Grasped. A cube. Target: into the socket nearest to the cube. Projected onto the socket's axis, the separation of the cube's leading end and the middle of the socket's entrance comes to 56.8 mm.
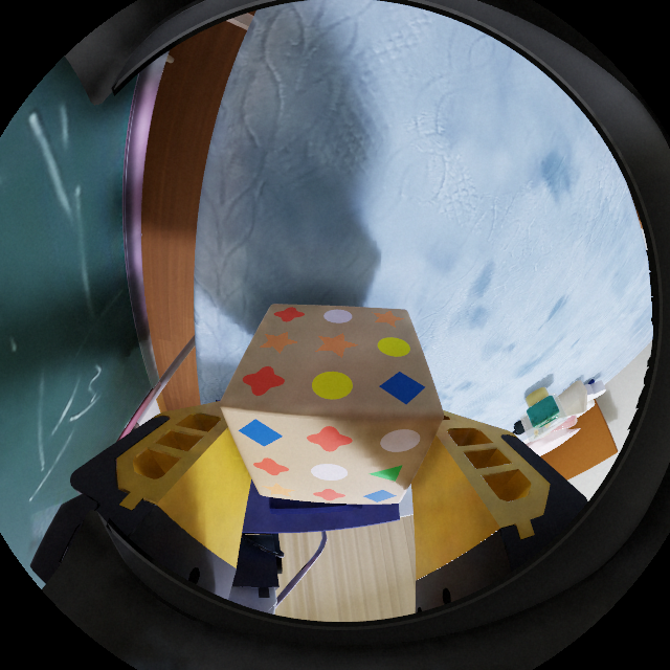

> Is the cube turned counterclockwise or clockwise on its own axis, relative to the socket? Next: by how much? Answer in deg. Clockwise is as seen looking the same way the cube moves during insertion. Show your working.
Across its leading end, its midline runs from (272, 442) to (394, 448)
Matched to the socket, that would run from (270, 450) to (392, 440)
So it's rolled about 10° clockwise
Answer: 10° clockwise

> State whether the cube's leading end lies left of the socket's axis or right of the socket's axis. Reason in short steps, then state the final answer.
Leading end at (333, 447), socket at (315, 468)
Gap along the axis ≈ 56.8 mm
Pushed straight in, it lands at (310, 457)
Its miss has a component of 5.7 px left
Scale that way ≈ 1.54 px/mm
Offset = 5.7 / 1.54 = 3.7 mm
Answer: Left

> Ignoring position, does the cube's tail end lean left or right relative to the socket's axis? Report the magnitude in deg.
13° left

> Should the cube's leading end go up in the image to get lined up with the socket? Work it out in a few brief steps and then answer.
Leading end at (333, 447), socket at (315, 468)
Gap along the axis ≈ 56.8 mm
Pushed straight in, it lands at (310, 457)
Its miss has a component of 11.2 px up in the image
Scale that way ≈ 1.5 px/mm
Offset = 11.2 / 1.5 = 7.5 mm
Answer: No

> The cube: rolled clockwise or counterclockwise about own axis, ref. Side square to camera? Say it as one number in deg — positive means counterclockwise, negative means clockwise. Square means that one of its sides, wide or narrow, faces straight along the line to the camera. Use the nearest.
-2

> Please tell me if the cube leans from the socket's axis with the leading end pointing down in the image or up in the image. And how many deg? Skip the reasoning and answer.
26° down

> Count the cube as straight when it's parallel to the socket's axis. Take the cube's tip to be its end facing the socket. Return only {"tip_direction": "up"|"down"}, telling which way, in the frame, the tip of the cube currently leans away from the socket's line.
{"tip_direction": "down"}
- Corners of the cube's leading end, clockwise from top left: (283, 399), (389, 404), (400, 504), (258, 496)
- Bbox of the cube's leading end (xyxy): [258, 399, 400, 504]
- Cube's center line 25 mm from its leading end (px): (333, 411)
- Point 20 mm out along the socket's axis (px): (322, 467)
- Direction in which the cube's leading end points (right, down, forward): [-0.02, 0.84, 0.54]
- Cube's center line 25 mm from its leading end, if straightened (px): (350, 439)
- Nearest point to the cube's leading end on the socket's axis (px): (341, 463)
